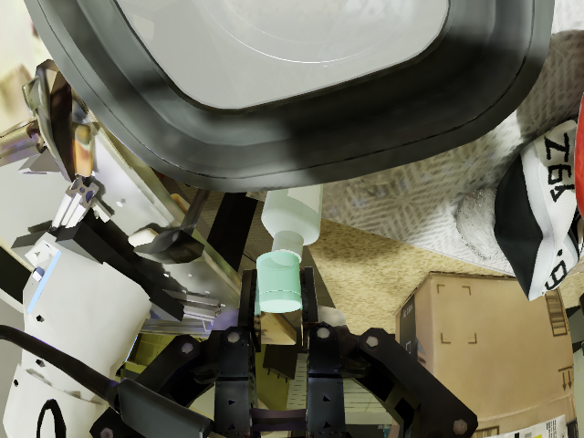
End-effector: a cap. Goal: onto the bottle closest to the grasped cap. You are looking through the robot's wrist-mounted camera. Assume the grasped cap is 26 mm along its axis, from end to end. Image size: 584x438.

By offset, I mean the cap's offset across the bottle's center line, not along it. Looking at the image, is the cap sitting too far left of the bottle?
Yes

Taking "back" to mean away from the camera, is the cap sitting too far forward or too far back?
too far forward

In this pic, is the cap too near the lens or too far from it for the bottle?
Too near

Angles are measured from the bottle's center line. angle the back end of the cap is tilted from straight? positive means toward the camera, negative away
-4°

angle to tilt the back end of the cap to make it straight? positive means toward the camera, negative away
+4°

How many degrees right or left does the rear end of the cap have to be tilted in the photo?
11° left.

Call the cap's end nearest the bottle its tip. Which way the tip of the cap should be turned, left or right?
It should be turned to the right.
